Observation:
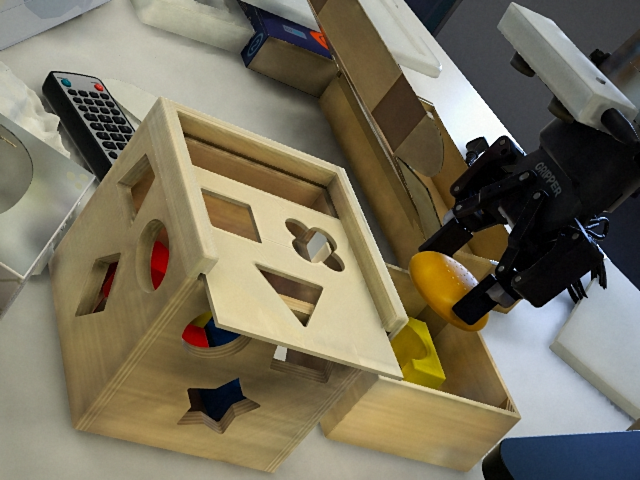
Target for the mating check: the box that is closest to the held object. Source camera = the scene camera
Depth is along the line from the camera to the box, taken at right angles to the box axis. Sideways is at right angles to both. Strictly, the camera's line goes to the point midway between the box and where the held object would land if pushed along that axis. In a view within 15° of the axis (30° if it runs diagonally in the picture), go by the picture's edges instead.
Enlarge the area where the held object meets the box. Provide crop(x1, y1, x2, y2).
crop(280, 150, 580, 450)
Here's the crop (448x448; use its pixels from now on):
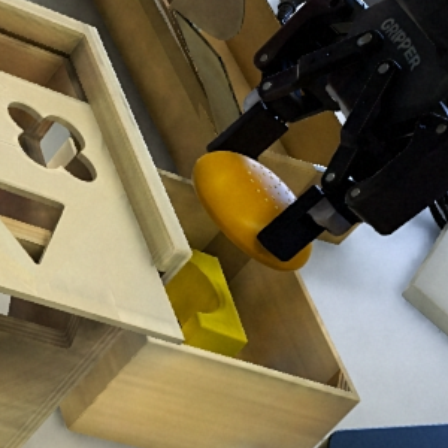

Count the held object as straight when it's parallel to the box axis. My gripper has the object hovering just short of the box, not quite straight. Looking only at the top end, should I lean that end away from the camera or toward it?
Toward the camera.

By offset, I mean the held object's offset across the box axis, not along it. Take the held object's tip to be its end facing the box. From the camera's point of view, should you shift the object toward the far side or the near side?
The near side

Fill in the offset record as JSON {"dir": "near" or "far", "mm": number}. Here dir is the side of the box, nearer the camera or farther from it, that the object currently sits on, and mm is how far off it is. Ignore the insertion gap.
{"dir": "far", "mm": 24.4}

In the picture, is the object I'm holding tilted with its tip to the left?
Yes

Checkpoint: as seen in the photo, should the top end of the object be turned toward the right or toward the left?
left

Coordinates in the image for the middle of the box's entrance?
[213, 267]

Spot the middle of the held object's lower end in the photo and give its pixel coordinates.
[244, 218]

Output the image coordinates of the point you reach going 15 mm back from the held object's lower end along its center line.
[265, 197]

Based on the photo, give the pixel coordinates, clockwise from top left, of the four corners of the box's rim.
[77, 144], [264, 209], [352, 392], [153, 336]

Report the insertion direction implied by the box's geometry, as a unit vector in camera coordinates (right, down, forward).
[-0.56, 0.69, 0.45]

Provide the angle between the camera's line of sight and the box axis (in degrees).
63°

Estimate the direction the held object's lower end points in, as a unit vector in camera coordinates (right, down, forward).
[-0.62, 0.67, 0.41]

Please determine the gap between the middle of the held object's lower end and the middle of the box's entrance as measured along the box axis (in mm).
18.6 mm

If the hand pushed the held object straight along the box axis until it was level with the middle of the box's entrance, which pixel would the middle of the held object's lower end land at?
[221, 243]

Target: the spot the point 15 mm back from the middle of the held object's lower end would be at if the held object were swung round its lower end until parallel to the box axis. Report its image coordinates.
[264, 196]

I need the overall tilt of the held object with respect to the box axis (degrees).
5°
